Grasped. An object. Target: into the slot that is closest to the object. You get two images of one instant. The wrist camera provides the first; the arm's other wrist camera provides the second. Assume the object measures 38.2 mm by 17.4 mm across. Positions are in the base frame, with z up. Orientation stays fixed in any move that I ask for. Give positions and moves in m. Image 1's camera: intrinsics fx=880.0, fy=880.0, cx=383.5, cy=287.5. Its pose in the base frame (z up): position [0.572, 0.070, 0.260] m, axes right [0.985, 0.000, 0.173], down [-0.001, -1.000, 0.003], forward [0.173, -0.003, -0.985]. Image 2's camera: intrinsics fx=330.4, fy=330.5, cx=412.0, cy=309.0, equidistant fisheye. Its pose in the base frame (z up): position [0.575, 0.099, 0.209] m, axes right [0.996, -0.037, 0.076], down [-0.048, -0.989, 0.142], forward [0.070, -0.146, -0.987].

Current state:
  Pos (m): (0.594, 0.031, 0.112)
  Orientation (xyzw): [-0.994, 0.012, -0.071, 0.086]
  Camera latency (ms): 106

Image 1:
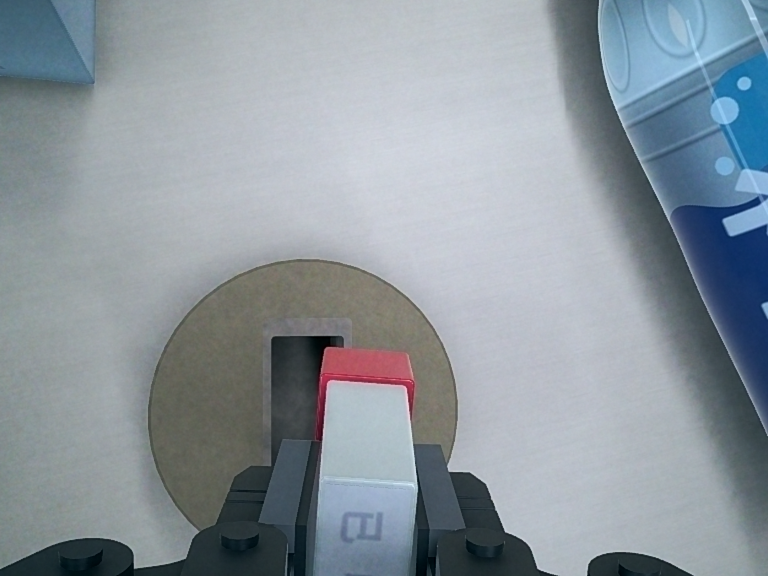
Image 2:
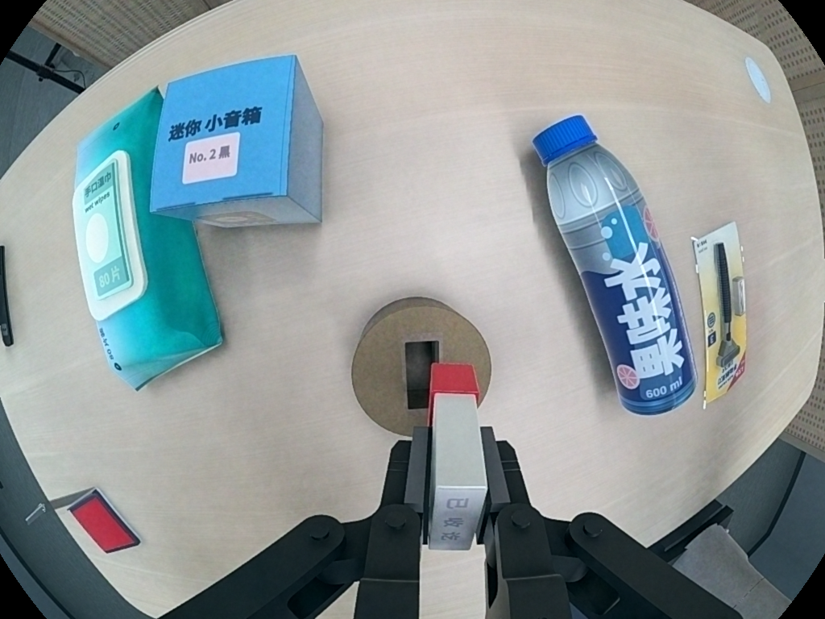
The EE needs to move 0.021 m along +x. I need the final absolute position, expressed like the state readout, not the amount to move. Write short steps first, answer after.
Now at (0.594, 0.031, 0.112)
Move by (0.021, 0.000, 0.000)
x: 0.594 + 0.021 = 0.615
y: 0.031 + 0.000 = 0.031
z: 0.112 + 0.000 = 0.112
Final answer: (0.615, 0.031, 0.112)
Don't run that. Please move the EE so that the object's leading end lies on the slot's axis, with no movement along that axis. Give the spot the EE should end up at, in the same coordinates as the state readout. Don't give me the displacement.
(0.586, 0.031, 0.112)
